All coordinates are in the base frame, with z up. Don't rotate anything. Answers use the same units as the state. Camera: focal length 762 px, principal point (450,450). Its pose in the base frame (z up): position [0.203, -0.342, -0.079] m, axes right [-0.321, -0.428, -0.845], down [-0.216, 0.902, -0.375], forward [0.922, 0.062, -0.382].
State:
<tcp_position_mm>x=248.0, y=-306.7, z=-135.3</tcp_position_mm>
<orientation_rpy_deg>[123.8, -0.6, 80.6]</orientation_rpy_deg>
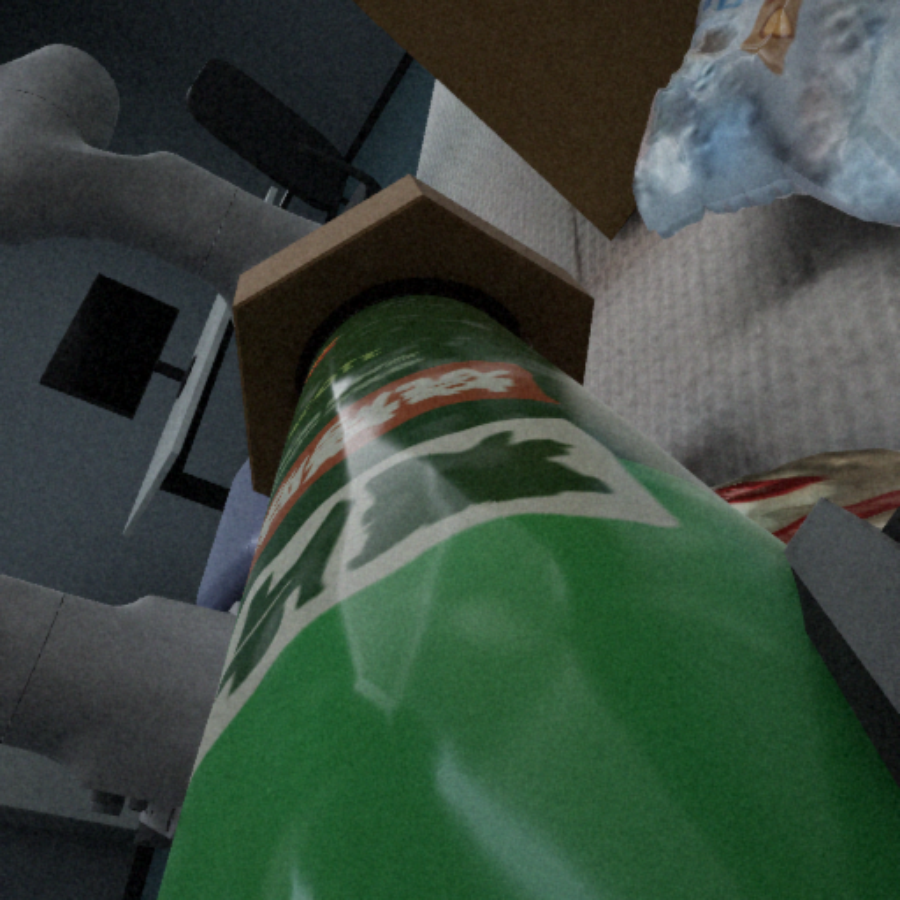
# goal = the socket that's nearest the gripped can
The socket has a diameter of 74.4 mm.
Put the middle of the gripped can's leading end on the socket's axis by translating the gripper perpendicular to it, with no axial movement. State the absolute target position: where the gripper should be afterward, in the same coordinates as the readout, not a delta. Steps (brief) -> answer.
Now at x=248.0, y=-306.7, z=-135.3
Move by x=-0.2, y=-0.5, z=-0.4
x: 248.0 - 0.2 = 247.8
y: -306.7 - 0.5 = -307.2
z: -135.3 - 0.4 = -135.7
Answer: x=247.8, y=-307.2, z=-135.7
